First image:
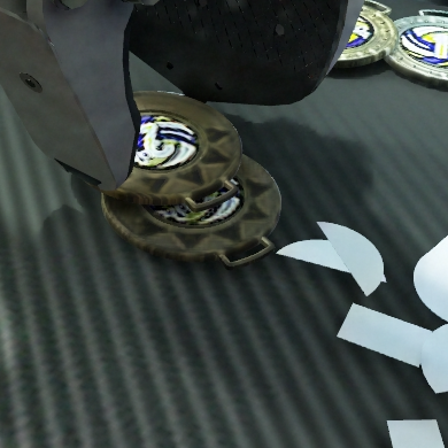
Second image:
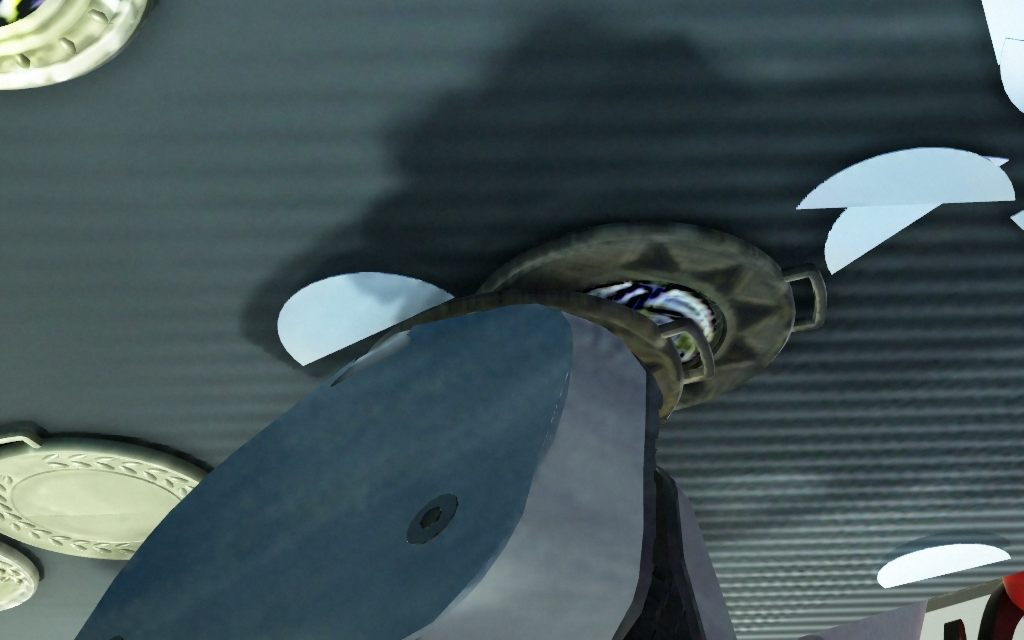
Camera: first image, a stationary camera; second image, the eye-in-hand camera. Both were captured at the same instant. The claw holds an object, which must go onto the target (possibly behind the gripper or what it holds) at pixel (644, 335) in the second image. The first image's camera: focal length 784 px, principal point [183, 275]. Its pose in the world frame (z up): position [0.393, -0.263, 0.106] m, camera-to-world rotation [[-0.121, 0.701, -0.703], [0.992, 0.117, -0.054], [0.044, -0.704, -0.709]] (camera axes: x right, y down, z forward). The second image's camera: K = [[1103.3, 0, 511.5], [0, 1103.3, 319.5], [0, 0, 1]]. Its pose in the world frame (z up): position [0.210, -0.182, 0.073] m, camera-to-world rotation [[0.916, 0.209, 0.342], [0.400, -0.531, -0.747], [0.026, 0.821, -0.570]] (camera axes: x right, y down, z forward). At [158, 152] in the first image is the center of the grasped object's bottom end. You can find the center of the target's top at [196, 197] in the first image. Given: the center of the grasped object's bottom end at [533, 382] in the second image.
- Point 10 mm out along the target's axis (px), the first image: [199, 158]
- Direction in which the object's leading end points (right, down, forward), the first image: [-0.08, 0.69, 0.72]
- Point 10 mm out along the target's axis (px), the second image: [653, 411]
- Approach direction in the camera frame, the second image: [-0.03, -0.82, 0.57]
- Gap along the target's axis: 3.2 mm
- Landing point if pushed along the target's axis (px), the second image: [532, 359]
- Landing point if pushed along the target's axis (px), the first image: [158, 164]
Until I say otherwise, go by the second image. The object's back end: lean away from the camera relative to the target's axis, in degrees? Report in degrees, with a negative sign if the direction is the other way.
-1.2
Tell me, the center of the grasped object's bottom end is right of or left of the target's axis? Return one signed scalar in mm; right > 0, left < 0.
-13.1
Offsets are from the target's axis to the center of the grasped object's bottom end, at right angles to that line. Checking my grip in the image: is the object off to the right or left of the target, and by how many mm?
Left, 13.1 mm
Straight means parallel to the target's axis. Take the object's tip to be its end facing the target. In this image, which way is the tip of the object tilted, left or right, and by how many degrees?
Left, 1.8 degrees
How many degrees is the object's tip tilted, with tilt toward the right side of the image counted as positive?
-1.8°
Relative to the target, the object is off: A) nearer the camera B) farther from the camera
B
